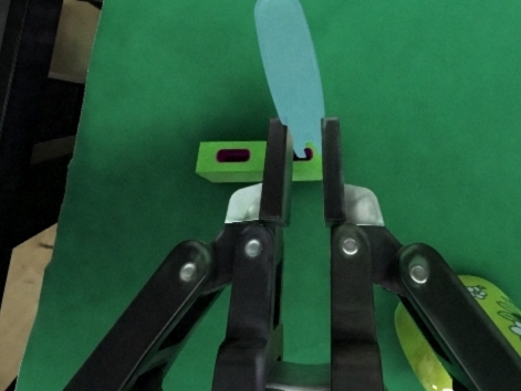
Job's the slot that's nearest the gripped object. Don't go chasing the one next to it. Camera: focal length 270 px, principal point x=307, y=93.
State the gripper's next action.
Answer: Swing the gripped object's tail end 5° to the right, pivoting on its leading end. Turn it 11° clockwise, as seen from its tail end. Move the gripped object 8.4 mm to the left and 0.7 mm toward the top of the picture. Then slide it straight in.
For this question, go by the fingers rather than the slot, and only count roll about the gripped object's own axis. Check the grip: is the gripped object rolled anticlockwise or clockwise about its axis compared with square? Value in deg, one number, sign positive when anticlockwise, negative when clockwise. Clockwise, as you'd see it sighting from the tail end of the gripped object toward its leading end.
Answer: 12
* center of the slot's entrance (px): x=296, y=154
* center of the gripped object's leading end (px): x=310, y=150
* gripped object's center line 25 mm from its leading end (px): x=307, y=137
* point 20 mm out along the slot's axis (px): x=295, y=144
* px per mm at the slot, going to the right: 1.7
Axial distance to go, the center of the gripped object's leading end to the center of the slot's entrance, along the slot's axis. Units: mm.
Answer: Unclear when looking along the axis: roughly 3 to 20 mm. A side view would settle it.
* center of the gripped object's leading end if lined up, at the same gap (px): x=295, y=149
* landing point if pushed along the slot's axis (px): x=310, y=155
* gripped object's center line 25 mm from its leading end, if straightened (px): x=312, y=136
